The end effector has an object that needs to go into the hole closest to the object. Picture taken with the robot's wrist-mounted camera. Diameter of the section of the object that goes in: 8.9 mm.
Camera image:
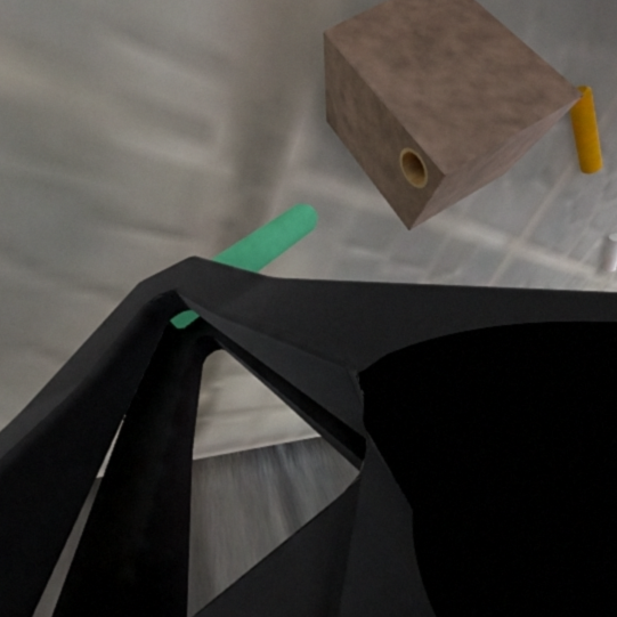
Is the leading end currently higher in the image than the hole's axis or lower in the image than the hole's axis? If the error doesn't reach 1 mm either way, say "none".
Higher

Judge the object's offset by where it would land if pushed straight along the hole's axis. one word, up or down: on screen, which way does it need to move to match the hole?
down

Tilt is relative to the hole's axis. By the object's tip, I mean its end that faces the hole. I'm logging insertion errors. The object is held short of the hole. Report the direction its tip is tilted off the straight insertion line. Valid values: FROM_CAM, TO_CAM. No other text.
FROM_CAM

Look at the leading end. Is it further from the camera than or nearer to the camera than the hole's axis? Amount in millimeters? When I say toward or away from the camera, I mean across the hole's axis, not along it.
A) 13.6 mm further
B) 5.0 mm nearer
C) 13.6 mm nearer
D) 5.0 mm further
D

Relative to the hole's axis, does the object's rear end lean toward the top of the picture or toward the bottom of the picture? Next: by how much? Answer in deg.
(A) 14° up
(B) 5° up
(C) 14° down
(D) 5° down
D

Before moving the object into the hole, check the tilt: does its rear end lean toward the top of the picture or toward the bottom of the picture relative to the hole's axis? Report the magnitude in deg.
5° down
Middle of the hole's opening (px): (413, 168)
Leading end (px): (311, 212)
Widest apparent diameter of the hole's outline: 35 px
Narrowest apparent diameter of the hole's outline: 19 px
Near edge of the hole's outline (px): (422, 163)
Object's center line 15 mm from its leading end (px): (270, 241)
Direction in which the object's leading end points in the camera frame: [0.71, -0.57, 0.40]
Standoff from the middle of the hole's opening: 30.8 mm
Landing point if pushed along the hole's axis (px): (400, 163)
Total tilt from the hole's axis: 20°
